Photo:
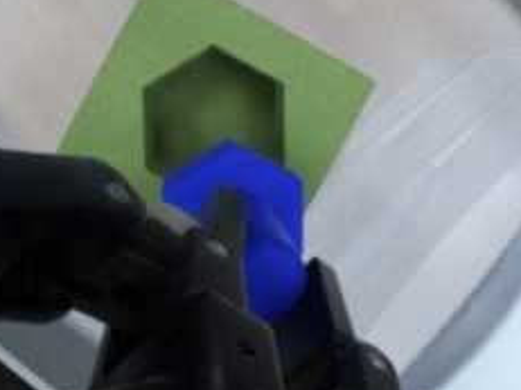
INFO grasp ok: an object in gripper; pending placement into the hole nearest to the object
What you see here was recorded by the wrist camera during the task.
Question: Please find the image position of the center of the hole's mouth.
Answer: (214, 126)

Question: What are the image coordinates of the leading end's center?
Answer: (229, 211)

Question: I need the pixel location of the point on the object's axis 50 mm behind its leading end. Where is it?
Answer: (256, 274)

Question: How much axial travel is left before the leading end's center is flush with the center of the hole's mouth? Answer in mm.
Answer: Unclear from nearly end-on: about 0 to 15 mm. A look from the side would help.

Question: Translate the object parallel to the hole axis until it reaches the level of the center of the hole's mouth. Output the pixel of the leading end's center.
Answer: (229, 208)

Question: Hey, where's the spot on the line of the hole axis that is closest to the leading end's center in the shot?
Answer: (214, 128)

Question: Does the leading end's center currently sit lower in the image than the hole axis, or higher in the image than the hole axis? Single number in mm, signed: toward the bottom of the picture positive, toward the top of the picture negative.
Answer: 28

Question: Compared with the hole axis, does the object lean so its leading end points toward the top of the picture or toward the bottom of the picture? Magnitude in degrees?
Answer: up, 3°

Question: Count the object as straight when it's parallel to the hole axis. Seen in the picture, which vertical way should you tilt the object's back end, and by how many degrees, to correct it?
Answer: Up, 3°

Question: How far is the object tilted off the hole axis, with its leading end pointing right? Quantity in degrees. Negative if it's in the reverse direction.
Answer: -6
